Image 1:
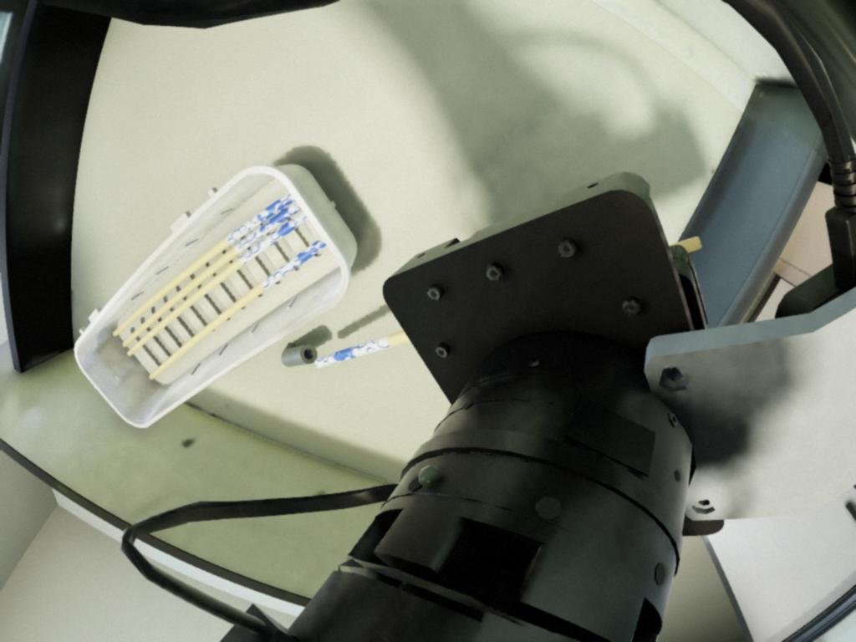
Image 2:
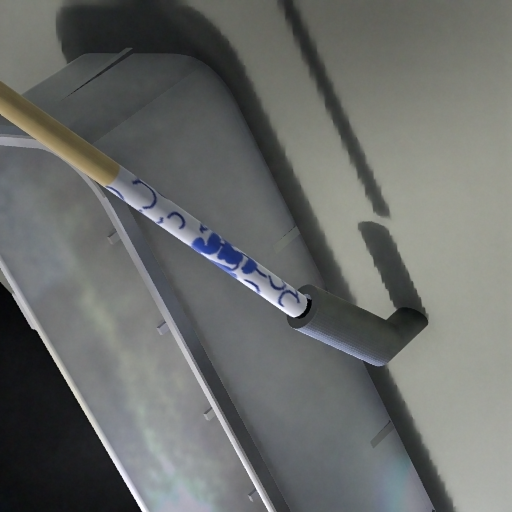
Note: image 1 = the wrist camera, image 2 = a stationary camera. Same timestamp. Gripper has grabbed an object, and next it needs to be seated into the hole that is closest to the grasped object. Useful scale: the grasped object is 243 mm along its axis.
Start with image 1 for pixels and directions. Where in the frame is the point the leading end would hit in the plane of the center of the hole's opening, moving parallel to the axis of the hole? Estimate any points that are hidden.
(313, 363)

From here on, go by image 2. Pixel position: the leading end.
(299, 307)

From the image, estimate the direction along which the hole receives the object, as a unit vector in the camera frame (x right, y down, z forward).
[0.74, 0.35, 0.58]

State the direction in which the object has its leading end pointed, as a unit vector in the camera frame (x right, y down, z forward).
[0.68, 0.48, 0.55]

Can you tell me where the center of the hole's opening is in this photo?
(302, 306)

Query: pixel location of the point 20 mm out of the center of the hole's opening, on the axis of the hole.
(252, 283)

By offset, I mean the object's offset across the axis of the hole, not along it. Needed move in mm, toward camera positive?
-8 mm

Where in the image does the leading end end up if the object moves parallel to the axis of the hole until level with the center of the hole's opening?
(316, 315)

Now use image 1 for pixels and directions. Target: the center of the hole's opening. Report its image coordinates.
(308, 354)

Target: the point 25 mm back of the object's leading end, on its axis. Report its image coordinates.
(339, 356)

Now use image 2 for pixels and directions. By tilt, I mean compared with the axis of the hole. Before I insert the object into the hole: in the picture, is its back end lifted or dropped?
Lifted

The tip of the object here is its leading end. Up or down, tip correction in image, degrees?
Up 8°

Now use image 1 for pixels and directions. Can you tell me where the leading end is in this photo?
(318, 363)

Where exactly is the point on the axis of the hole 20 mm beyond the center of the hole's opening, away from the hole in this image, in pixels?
(322, 351)

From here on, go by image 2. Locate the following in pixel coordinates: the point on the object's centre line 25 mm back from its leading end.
(240, 265)

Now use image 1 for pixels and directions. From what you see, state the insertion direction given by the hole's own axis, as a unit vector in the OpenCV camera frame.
[-0.68, 0.16, 0.72]

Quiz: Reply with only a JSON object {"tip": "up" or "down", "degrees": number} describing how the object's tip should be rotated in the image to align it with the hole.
{"tip": "up", "degrees": 5}
